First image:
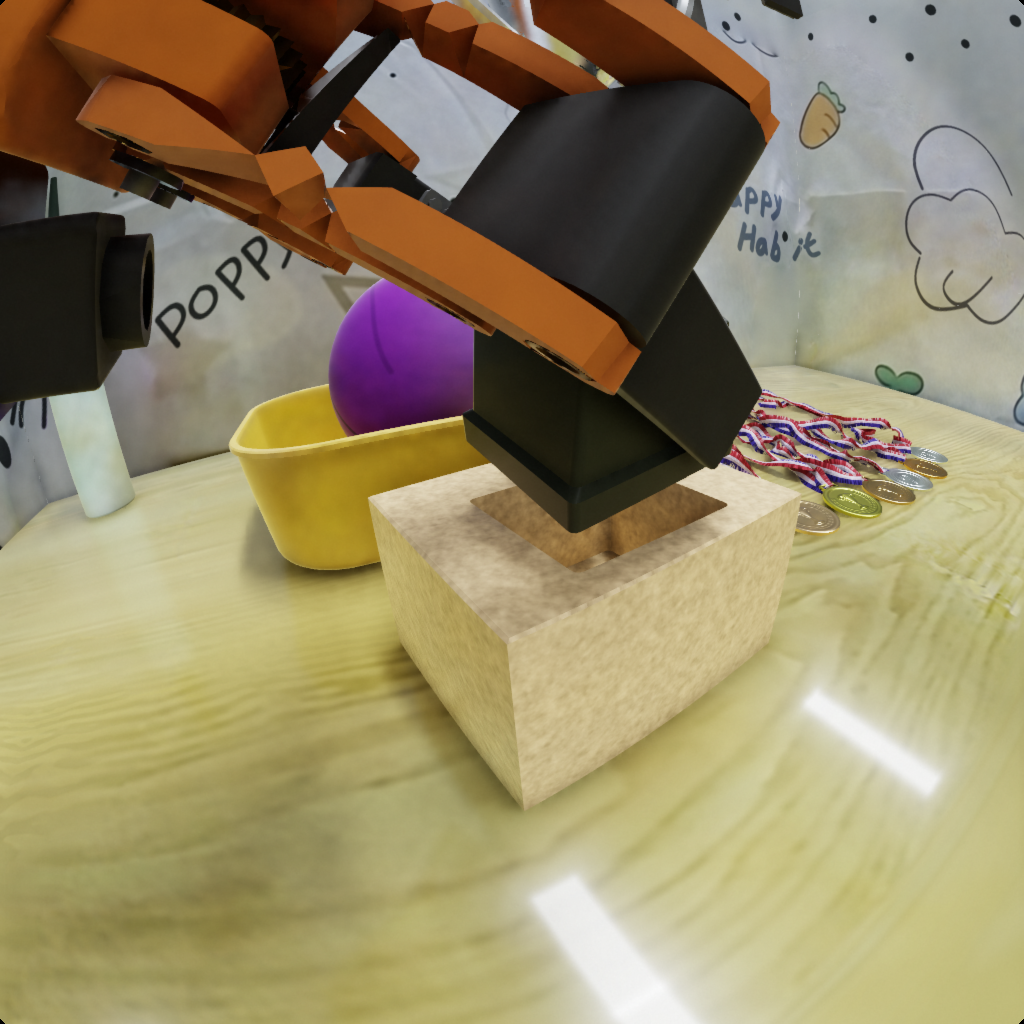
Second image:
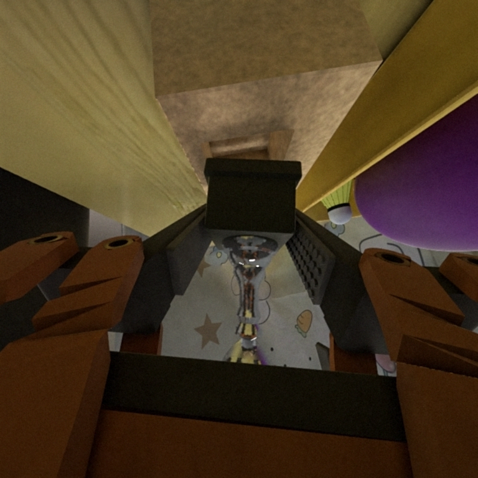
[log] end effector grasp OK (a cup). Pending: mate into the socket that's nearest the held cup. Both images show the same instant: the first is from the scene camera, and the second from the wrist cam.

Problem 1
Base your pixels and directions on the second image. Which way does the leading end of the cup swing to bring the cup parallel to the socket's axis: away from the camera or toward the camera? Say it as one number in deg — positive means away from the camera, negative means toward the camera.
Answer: -9

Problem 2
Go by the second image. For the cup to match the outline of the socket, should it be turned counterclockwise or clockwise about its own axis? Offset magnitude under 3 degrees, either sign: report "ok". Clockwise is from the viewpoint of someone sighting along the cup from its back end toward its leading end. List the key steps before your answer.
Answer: Across its leading end, its midline runs from (214, 189) to (287, 193)
Matched to the socket, that would run from (214, 190) to (287, 192)
So it's rolled about 1° clockwise
Answer: ok

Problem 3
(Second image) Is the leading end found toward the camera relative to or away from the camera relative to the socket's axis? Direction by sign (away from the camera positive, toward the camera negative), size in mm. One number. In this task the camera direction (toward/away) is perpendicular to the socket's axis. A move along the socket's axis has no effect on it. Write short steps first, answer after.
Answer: The second image: leading end at (250, 191), socket at (246, 169)
The first image: leading end at (597, 443), socket at (598, 502)
Let g be the gap along the axis, d the offset away from the second image's camera, and s the offset to the right in the second image
s ≈ 0.0 mm
In the second image it looks 13.4 mm out along the axis: 0.83 g + 0.56 d = 13.4
In the first image it looks 0.0 mm across the axis (right is positive): 0.67 d - 0.74 s = 0.0
Solving: g = 16.1 mm, d = 0.0 mm
Answer: 0.0

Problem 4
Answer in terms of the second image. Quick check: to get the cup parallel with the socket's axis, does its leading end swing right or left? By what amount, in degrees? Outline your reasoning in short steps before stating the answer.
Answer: Leading end at (250, 191)
50 mm back along its center line: (246, 270)
If it were straight, that would be at (264, 270)
The difference has a component of 16.7 px left
At about 1.78 px/mm, that's 16.7 / 1.78 = 9.4 mm
Its back end leans asin(9.4 / 50) = 11° that way, so its leading end points right
Answer: 11 degrees left
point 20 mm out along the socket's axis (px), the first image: (597, 428)
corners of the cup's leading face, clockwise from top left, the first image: (463, 438), (612, 385), (733, 452), (572, 535)
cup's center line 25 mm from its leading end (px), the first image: (599, 350)
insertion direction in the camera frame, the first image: [0.07, 0.90, 0.42]
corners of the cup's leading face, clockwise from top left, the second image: (204, 157), (302, 161), (278, 212), (219, 209)
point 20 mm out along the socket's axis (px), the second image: (251, 197)
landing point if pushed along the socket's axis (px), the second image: (246, 169)
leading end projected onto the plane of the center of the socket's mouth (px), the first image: (598, 502)
